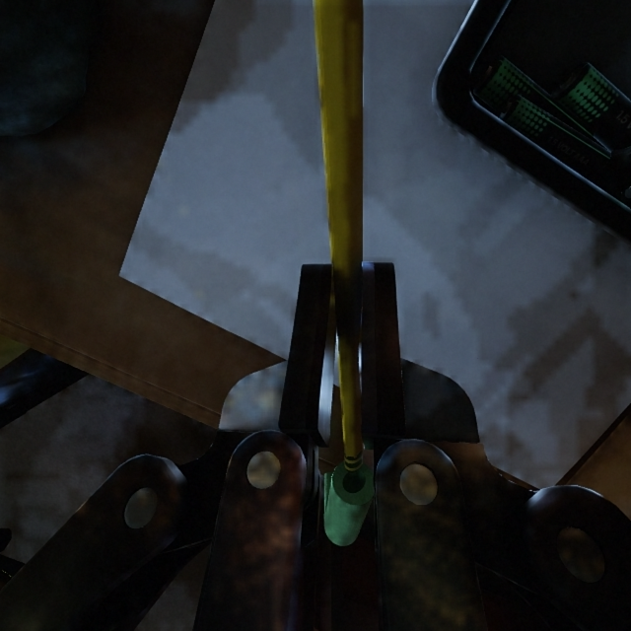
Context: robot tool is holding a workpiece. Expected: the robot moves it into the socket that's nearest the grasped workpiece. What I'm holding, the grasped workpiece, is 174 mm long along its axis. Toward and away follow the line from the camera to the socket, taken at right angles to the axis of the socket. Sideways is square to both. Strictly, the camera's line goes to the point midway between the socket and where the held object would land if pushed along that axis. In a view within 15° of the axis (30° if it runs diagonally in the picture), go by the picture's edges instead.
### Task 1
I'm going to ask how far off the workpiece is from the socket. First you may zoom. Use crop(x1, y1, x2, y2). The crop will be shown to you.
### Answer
crop(300, 410, 400, 510)
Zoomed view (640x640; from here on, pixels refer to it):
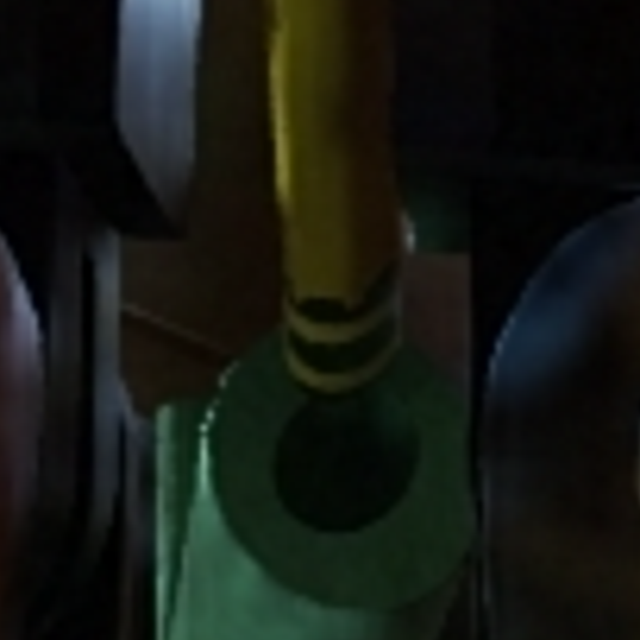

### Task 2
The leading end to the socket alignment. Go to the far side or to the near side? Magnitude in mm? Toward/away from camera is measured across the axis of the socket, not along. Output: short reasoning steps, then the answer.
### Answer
Leading end at (349, 358), socket at (346, 456)
Gap along the axis ≈ 2.1 mm
Pushed straight in, it lands at (345, 373)
Its miss has a component of 77.4 px to the far side
Scale that way ≈ 14.77 px/mm
Offset = 77.4 / 14.77 = 5.2 mm
So: near side, 5.2 mm

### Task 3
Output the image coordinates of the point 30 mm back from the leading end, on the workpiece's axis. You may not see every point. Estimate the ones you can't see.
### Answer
(341, 113)

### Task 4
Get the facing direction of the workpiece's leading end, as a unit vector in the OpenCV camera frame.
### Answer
[0.09, 0.78, 0.62]
